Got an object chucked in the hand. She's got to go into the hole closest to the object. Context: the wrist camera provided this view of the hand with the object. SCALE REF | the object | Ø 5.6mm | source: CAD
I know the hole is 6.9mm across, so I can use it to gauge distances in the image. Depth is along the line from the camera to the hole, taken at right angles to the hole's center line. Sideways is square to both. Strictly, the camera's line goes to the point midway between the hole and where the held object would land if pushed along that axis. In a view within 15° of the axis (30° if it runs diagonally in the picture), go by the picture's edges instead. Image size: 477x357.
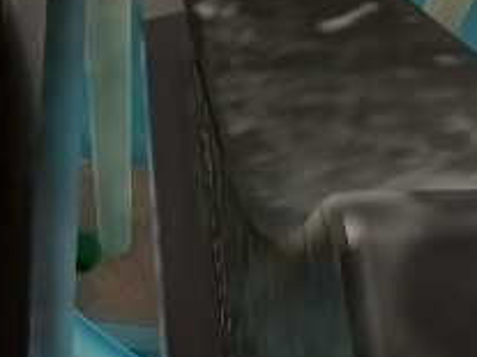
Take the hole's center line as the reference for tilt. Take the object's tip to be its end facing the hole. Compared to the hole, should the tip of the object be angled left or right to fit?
Left.
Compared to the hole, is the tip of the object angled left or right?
Right.
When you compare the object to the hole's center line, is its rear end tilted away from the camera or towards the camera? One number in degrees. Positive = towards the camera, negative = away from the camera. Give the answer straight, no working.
4.9
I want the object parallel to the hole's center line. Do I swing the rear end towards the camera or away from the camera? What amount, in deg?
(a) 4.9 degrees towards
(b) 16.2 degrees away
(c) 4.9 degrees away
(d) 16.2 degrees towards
c
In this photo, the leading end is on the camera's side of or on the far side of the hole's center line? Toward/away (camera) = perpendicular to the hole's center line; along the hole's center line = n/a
Far side
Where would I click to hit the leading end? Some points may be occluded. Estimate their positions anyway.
(115, 240)
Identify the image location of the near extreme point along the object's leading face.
(108, 255)
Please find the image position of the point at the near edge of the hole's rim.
(73, 270)
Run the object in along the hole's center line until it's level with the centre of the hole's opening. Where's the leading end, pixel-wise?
(111, 249)
